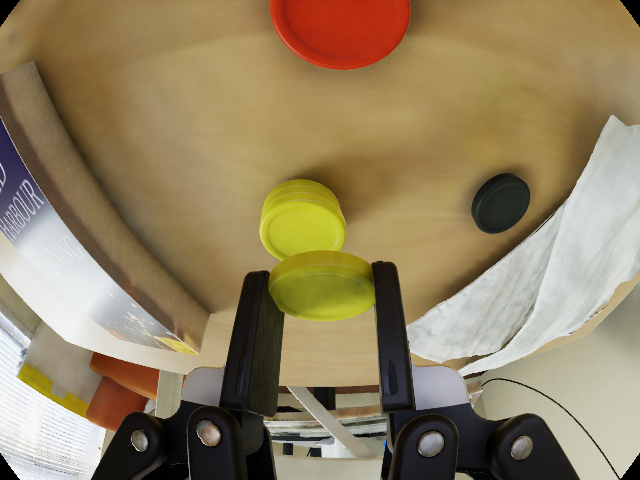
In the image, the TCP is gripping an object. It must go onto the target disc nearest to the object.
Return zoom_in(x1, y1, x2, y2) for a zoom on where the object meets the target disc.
zoom_in(200, 90, 460, 350)
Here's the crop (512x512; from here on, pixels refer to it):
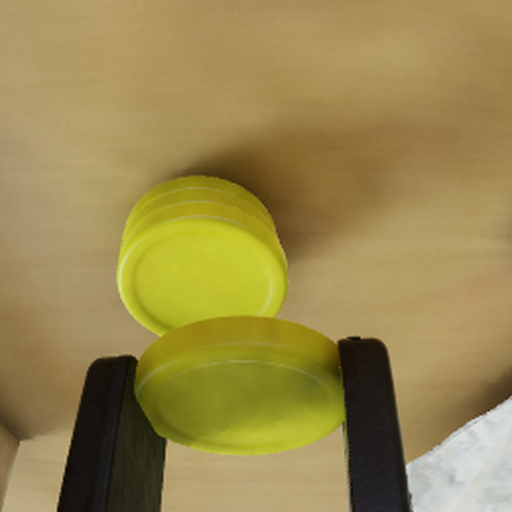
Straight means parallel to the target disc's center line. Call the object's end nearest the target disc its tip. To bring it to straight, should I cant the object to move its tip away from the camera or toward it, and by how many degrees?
Tip away from the camera, 7°
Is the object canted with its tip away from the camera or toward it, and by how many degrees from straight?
Tip toward the camera, 7°
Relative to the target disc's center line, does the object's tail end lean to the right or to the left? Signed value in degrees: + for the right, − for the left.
0
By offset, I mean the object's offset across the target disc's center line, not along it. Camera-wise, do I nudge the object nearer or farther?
farther
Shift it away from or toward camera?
Away
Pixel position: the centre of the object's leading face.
x=243, y=379
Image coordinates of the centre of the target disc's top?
x=202, y=290
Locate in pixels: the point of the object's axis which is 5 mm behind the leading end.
x=243, y=409
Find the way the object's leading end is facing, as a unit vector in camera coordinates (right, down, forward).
[0.01, -0.75, 0.66]
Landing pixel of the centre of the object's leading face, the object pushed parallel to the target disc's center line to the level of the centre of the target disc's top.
x=242, y=278
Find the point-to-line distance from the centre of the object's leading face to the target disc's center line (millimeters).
7.9 mm
